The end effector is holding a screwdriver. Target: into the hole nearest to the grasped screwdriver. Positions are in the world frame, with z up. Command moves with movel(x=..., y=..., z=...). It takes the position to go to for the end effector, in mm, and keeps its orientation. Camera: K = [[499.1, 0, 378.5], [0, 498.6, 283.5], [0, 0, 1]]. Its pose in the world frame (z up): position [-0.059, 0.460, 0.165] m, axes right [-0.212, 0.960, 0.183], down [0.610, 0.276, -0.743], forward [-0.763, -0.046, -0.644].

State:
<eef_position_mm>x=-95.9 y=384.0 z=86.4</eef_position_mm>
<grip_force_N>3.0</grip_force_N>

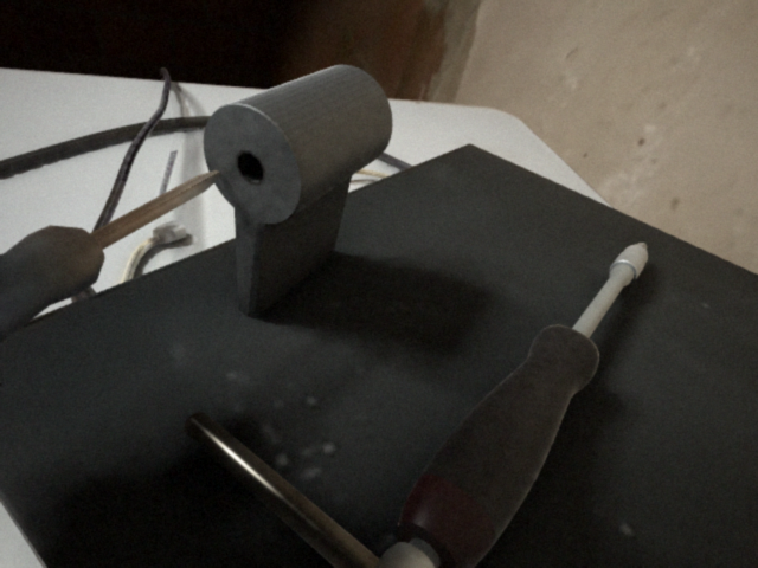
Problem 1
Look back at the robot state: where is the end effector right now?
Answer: x=-95.9 y=384.0 z=86.4
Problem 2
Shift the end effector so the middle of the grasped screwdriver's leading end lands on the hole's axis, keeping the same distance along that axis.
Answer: movel(x=-93.2, y=393.2, z=91.8)
